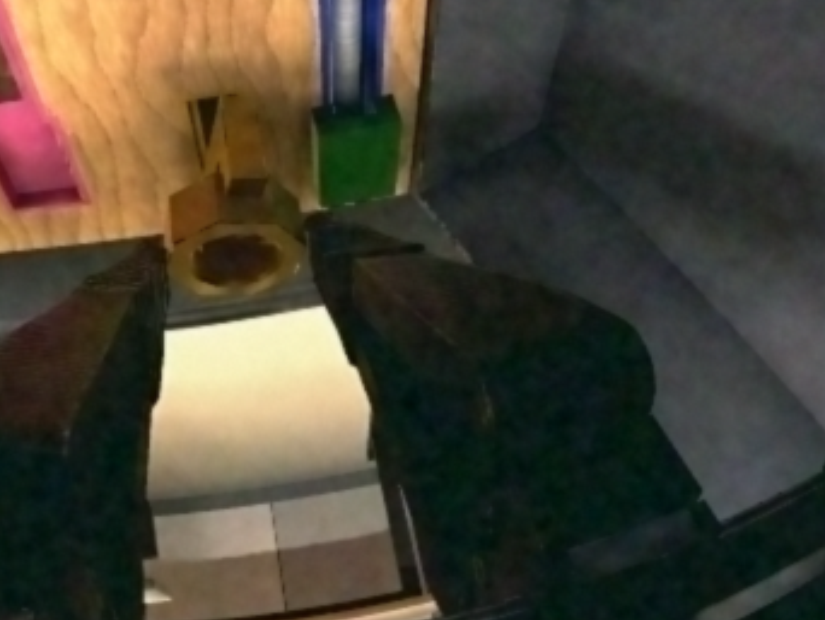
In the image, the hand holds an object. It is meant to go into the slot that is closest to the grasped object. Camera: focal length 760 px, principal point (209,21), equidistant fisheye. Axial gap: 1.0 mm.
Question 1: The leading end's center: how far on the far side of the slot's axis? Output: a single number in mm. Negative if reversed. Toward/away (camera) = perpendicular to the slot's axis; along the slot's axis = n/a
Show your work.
Leading end at (223,154), slot at (222,158)
Gap along the axis ≈ 1.0 mm
Pushed straight in, it lands at (222,150)
Its miss has a component of 7.8 px toward the camera
Scale that way ≈ 2.91 px/mm
Offset = 7.8 / 2.91 = 2.7 mm
Final answer: -2.7
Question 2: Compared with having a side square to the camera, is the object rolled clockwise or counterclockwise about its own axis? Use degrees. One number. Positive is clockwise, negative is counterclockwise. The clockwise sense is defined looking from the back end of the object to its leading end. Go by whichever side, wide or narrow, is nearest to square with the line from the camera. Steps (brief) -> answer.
Across its leading end, its midline runs from (207,153) to (238,154)
Square to the camera, that would run from (207,156) to (239,152)
So it's rolled about 13° clockwise
Final answer: 13
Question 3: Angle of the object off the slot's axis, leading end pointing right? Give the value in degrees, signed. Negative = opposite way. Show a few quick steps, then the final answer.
Leading end at (223,154)
20 mm back along its center line: (232,228)
If it were straight, that would be at (233,229)
The difference has a component of 1.4 px left
At about 5.01 px/mm, that's 1.4 / 5.01 = 0.3 mm
Its back end leans asin(0.3 / 20) = 1° that way, so its leading end points right
Final answer: 1
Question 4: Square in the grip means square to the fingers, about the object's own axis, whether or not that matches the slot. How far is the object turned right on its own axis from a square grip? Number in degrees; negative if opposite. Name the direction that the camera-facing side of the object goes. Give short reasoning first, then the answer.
Across its leading end, its midline runs from (207,153) to (238,154)
Square in the fingers, that would run from (207,155) to (239,152)
So it's rolled about 12° right
Final answer: 12
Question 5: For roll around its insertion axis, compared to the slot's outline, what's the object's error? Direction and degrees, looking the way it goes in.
Clockwise 15°
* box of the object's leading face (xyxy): [196, 94, 253, 204]
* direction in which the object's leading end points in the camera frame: [-0.08, -0.63, 0.78]
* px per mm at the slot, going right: 4.5
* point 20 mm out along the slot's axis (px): (232,232)
